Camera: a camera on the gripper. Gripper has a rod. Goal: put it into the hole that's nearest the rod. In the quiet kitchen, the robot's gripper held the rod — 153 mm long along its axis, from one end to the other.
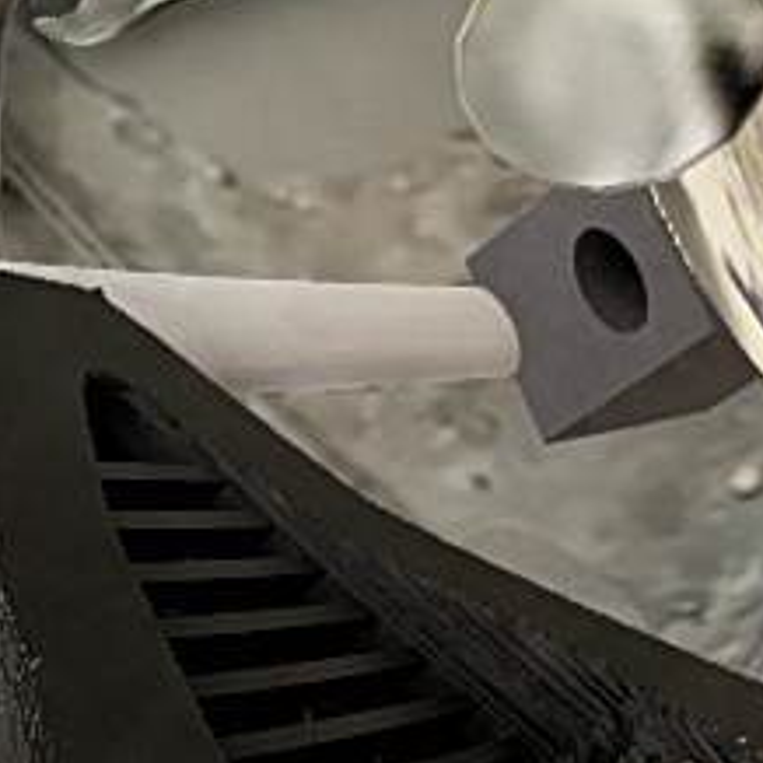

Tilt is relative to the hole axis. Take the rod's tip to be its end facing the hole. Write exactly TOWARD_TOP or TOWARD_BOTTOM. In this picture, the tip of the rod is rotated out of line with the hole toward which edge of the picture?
TOWARD_BOTTOM
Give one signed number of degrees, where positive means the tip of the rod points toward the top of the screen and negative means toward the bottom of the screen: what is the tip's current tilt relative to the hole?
-2
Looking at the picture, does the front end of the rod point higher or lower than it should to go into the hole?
lower
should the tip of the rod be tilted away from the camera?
no
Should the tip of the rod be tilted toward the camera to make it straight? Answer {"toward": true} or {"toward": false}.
{"toward": true}
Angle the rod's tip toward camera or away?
toward
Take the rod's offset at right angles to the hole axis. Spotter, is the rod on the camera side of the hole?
No
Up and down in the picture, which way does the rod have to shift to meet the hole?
Up
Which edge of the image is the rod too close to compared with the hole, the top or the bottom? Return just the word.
bottom
